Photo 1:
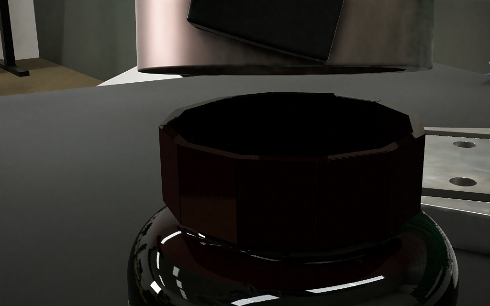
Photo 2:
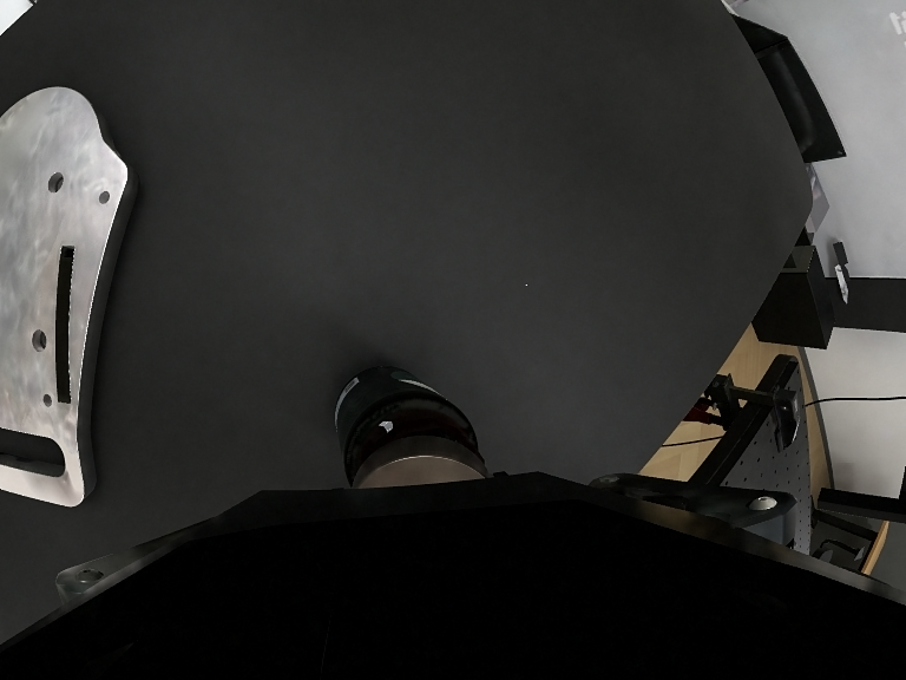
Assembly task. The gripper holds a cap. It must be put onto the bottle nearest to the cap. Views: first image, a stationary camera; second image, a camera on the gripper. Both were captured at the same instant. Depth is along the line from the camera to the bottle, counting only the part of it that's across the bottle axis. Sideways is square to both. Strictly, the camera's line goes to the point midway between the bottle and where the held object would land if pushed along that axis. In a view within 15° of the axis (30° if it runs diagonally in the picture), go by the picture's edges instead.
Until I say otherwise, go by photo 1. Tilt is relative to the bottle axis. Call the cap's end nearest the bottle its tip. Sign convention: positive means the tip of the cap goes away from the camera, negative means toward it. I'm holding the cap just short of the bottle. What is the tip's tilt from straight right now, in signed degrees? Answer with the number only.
-13
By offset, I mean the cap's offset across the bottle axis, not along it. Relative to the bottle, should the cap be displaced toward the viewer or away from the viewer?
Toward the viewer
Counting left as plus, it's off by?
1.5 mm
